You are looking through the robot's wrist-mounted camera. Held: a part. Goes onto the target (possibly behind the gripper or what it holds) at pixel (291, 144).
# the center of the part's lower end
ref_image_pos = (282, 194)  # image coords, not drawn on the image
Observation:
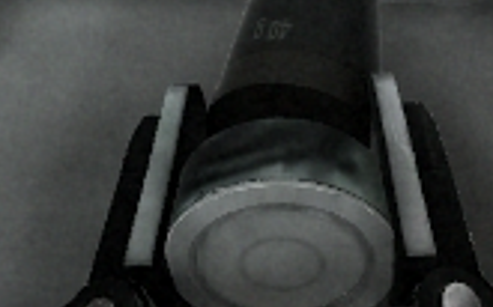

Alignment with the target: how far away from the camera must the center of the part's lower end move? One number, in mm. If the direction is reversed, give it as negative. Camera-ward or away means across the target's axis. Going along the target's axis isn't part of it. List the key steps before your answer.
Leading end at (282, 194), target at (291, 144)
Gap along the axis ≈ 13.5 mm
Pushed straight on, it lands at (292, 133)
Its miss has a component of 11.8 px towards the camera
Scale that way ≈ 2.72 px/mm
Offset = 11.8 / 2.72 = 4.3 mm
Answer: 4.3

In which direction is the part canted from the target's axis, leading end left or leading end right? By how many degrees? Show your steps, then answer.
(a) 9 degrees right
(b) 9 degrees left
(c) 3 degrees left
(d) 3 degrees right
Leading end at (282, 194)
10 mm back along its center line: (281, 248)
If it were straight, that would be at (272, 251)
The difference has a component of 8.6 px right
At about 5.71 px/mm, that's 8.6 / 5.71 = 1.5 mm
Its back end leans asin(1.5 / 10) = 9° that way, so its leading end points left
Answer: b

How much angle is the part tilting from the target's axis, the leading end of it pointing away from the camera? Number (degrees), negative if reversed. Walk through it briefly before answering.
If it were straight, the part would be seen about 62° from end-on
It's seen about 54° from end-on
Its back end leans 62 - 54 = 8° towards the camera, so its leading end points away from the camera
Answer: 8
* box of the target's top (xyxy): [205, 83, 382, 196]
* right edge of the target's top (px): (381, 164)
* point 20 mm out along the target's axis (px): (274, 241)
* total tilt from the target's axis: 12 degrees
